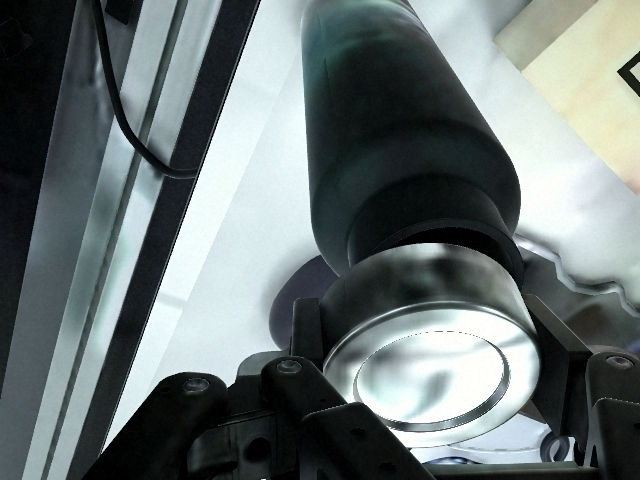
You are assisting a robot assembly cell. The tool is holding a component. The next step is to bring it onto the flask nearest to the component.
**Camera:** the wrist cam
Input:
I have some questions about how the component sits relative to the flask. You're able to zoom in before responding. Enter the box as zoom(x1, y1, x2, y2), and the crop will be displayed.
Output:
zoom(260, 140, 600, 480)
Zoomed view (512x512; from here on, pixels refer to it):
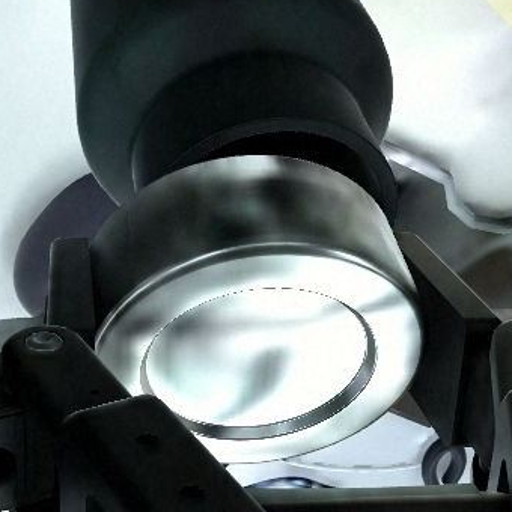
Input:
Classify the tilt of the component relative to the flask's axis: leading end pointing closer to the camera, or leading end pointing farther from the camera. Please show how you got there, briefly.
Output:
Leading end at (236,274)
20 mm back along its center line: (255,361)
If it were straight, that would be at (257,358)
The difference has a component of 2.3 px farther from the camera
At about 3.98 px/mm, that's 2.3 / 3.98 = 0.6 mm
Its tail end leans asin(0.6 / 20) = 2° that way, so its leading end points closer to the camera
Answer: closer
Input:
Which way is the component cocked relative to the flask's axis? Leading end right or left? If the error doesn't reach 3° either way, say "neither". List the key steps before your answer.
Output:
Leading end at (236,274)
20 mm back along its center line: (255,361)
If it were straight, that would be at (257,358)
The difference has a component of 2.7 px left
At about 6.07 px/mm, that's 2.7 / 6.07 = 0.4 mm
Its tail end leans asin(0.4 / 20) = 1° that way, so its leading end points right
Answer: neither
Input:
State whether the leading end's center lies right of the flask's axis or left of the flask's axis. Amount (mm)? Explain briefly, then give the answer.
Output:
Leading end at (236,274), flask at (269,225)
Gap along the axis ≈ 8.3 mm
Pushed straight on, it lands at (228,243)
Its miss has a component of 44.2 px left
Scale that way ≈ 5.31 px/mm
Offset = 44.2 / 5.31 = 8.3 mm
Answer: 8.3 mm left
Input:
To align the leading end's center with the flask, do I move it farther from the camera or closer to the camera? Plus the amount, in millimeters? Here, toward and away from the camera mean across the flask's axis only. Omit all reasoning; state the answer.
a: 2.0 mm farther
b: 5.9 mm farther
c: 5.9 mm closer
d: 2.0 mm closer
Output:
d
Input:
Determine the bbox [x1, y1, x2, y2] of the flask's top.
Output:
[141, 118, 399, 315]
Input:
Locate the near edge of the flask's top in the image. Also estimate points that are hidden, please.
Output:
(242,123)
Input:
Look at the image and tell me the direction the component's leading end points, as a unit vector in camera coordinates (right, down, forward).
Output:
[-0.03, -0.61, 0.79]
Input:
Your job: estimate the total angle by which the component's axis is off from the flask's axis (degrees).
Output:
2
